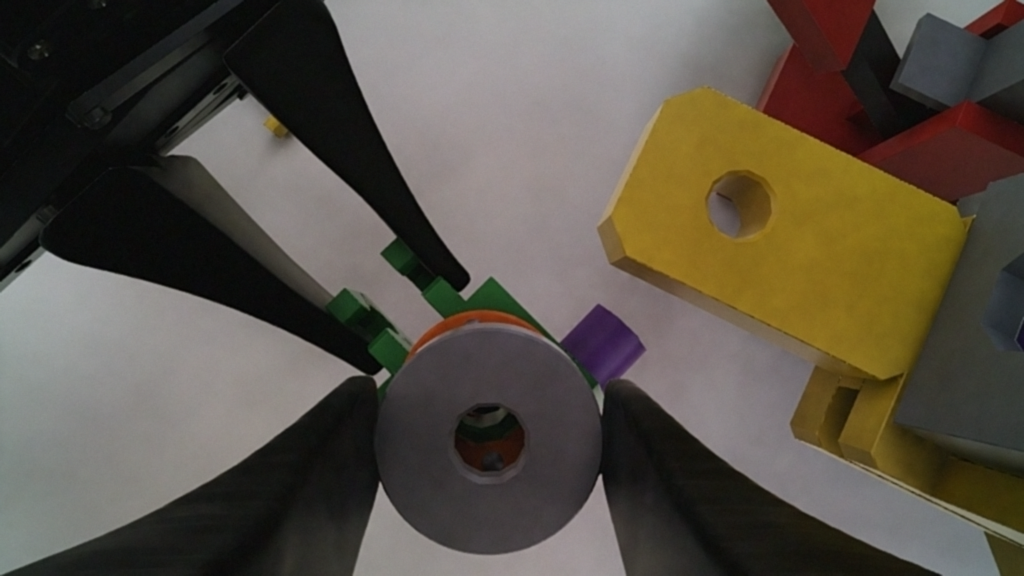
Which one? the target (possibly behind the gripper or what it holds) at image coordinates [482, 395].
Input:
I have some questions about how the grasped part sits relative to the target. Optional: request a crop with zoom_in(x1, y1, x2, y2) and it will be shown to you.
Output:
zoom_in(290, 116, 750, 576)
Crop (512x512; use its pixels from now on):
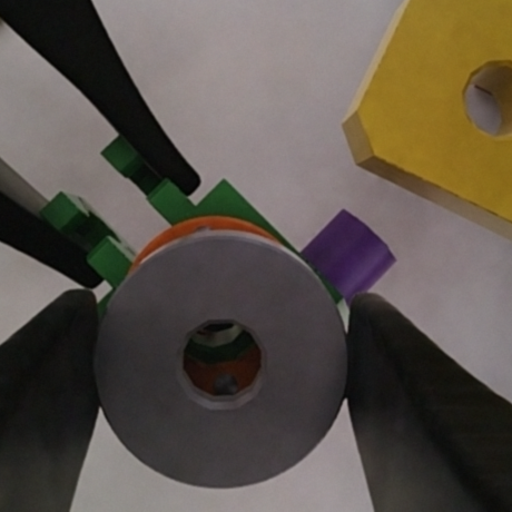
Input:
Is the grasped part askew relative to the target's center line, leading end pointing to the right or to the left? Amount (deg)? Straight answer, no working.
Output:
0°
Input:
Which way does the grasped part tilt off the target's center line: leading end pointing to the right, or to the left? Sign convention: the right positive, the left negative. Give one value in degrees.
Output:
0
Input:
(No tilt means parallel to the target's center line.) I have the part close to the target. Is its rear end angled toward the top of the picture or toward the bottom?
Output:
Bottom
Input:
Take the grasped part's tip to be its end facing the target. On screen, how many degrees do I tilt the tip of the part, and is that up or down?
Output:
8°, down
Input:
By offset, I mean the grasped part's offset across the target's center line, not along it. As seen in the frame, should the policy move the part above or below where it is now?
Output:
Above
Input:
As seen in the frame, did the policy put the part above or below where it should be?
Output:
Below
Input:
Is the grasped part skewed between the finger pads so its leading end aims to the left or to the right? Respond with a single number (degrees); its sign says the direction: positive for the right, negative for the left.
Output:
0
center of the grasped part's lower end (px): [222, 346]
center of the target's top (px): [214, 311]
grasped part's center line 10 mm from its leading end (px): [221, 363]
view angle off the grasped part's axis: 17°
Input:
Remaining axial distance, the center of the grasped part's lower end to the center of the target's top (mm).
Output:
Unclear when looking along the axis: probably 1 to 15 mm. A side view would settle it.
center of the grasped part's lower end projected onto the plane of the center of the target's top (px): [223, 342]
